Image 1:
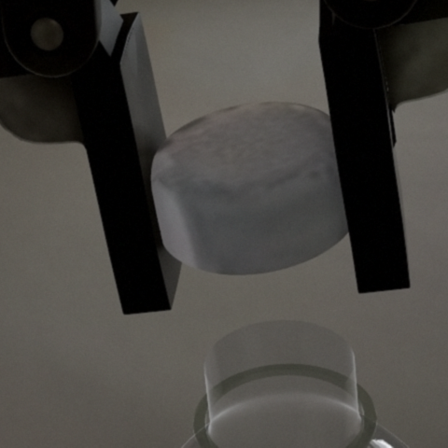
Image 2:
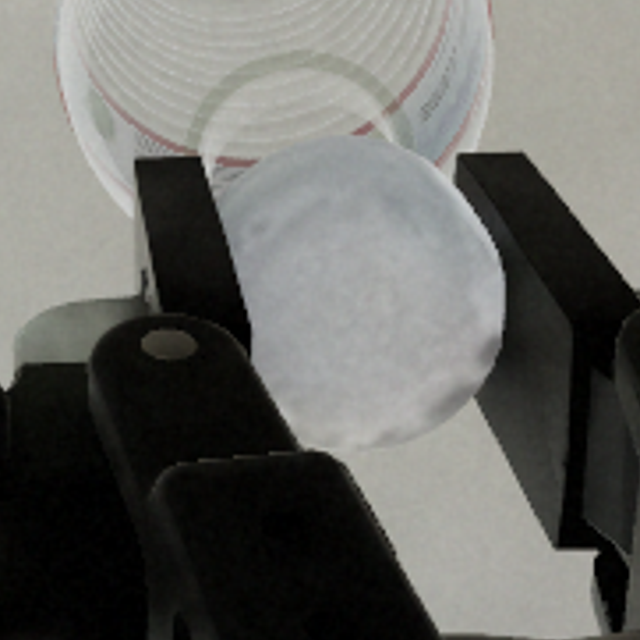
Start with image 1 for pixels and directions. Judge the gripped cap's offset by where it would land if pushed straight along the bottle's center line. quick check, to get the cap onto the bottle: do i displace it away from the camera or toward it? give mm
away from the camera, 2.5 mm
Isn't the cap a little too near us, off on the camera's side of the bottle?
Yes
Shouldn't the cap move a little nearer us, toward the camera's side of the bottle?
No
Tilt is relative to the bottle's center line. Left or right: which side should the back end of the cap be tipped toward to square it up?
Right
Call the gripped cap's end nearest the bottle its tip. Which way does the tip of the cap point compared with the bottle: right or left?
Right
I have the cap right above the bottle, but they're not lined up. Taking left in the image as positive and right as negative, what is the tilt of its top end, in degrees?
5.3°
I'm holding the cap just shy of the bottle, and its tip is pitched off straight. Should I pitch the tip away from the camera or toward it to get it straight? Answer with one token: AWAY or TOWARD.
TOWARD
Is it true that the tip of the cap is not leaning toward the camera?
Yes
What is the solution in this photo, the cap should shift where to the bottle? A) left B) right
B
